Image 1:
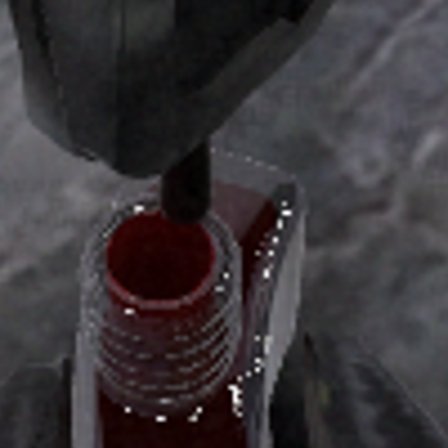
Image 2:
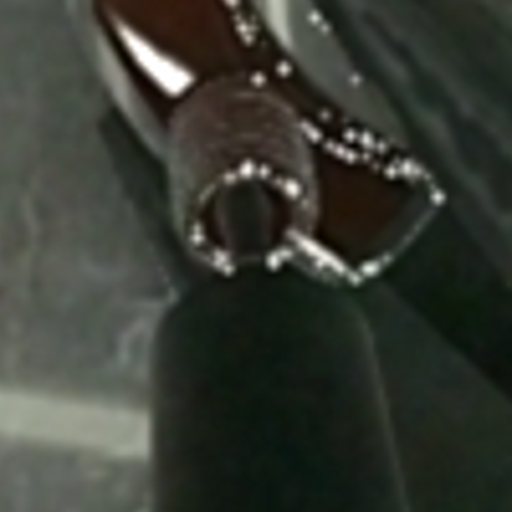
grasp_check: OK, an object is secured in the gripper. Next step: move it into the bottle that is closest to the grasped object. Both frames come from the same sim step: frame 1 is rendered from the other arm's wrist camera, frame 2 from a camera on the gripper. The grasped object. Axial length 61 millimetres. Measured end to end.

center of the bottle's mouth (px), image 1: [159, 254]
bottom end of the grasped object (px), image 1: [184, 209]
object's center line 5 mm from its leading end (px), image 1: [186, 168]
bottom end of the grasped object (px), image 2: [241, 197]
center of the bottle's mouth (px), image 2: [245, 218]
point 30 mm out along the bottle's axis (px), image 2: [256, 448]
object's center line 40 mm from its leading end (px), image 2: [272, 486]
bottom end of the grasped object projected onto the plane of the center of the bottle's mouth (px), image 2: [241, 185]
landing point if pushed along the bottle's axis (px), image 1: [185, 223]
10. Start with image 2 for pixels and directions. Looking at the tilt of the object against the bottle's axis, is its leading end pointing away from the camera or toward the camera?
away
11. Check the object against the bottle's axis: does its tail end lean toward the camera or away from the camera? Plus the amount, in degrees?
toward, 4 degrees
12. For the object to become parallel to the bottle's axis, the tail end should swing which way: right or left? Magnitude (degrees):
left, 1 degree
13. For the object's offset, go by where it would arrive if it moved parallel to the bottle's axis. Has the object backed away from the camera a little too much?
No
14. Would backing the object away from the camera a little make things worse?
No
